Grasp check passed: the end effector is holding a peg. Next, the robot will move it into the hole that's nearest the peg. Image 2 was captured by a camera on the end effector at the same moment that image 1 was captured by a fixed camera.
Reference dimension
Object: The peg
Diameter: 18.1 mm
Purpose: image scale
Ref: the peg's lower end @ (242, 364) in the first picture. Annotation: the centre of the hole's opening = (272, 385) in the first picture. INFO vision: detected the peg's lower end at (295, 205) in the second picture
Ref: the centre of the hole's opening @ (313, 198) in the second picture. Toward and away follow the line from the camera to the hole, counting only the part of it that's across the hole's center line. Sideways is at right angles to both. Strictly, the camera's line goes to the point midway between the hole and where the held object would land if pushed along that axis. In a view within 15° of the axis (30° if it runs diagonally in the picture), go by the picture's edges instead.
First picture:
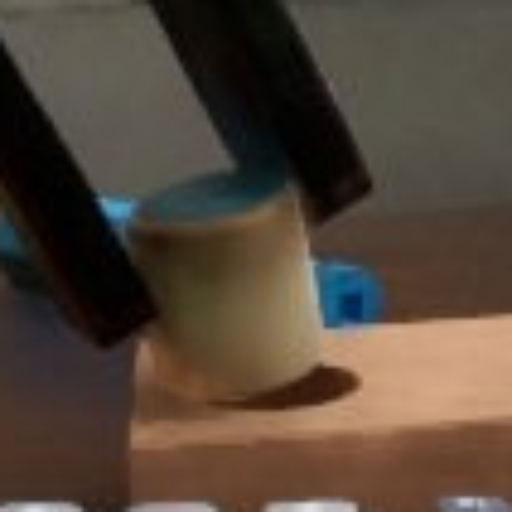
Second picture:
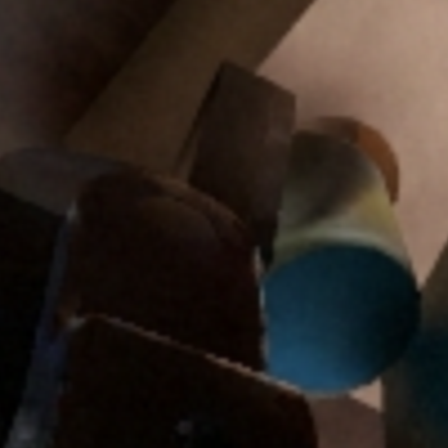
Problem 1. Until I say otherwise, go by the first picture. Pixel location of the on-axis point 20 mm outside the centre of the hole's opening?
(263, 199)
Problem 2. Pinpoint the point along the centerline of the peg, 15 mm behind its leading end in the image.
(214, 232)
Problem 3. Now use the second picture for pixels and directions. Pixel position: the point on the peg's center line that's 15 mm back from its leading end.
(317, 299)
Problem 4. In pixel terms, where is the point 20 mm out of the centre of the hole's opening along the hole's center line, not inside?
(390, 315)
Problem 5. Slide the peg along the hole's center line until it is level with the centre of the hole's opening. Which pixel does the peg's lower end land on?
(286, 191)
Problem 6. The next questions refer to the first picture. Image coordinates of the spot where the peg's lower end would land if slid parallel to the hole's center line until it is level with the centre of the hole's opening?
(244, 389)
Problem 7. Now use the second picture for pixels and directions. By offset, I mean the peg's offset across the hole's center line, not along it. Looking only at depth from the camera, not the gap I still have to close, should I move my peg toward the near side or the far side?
Toward the far side.
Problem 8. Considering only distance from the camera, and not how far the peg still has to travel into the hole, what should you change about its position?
Move it farther from the camera
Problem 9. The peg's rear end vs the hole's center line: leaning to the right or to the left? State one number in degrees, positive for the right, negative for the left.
-11
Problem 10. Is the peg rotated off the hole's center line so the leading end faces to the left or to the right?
Right
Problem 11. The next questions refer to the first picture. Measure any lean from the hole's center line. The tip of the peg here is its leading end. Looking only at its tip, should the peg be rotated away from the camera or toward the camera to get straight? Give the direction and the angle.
Toward the camera, 9°
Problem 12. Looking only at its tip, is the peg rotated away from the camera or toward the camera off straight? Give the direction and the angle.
Away from the camera, 9°
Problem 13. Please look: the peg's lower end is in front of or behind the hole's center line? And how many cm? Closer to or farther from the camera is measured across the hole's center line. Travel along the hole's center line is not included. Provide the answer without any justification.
In front, 0.1 cm
